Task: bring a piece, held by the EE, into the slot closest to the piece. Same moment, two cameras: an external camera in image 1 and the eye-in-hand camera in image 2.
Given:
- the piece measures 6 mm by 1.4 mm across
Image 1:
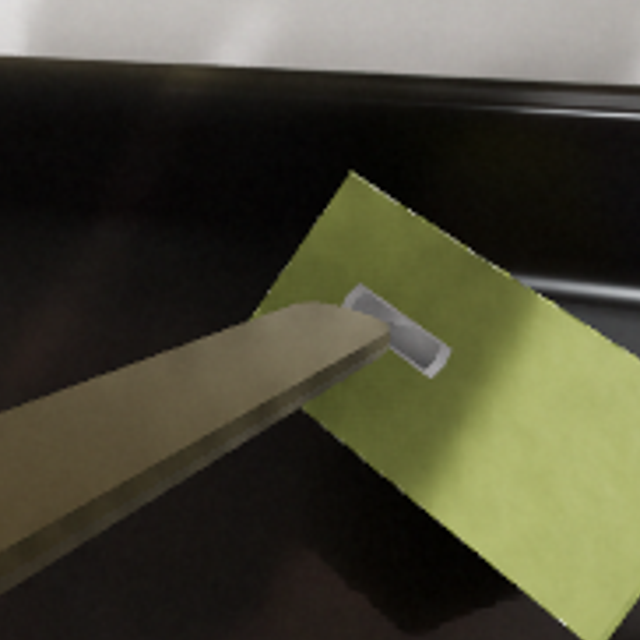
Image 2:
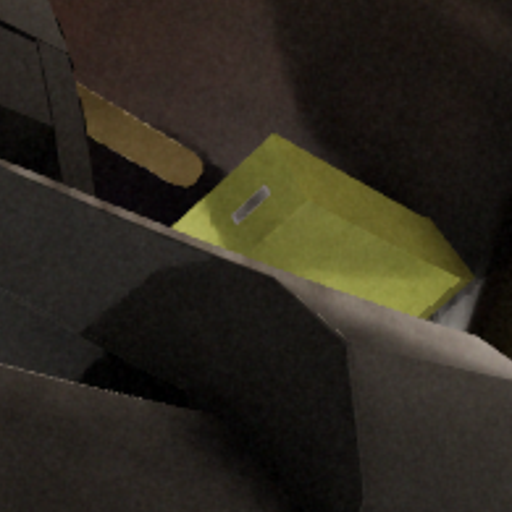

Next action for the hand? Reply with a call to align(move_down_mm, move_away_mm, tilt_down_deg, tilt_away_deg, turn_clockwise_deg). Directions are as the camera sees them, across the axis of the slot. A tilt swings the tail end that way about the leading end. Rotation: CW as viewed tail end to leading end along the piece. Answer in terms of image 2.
align(0.1, 0.0, 1, -10, 20)
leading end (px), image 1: [353, 321]
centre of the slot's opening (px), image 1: [394, 329]
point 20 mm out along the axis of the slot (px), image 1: [324, 316]
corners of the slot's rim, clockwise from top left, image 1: [363, 288], [444, 347], [426, 372], [346, 312]
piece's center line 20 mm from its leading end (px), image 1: [237, 377]
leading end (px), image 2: [197, 176]
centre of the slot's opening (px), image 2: [250, 204]
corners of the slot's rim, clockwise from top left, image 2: [234, 213], [263, 186], [267, 195], [238, 222]
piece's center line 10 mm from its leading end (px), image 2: [147, 147]
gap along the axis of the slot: 12.4 mm
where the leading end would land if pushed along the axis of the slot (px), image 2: [251, 204]
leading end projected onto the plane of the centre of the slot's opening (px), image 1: [393, 328]
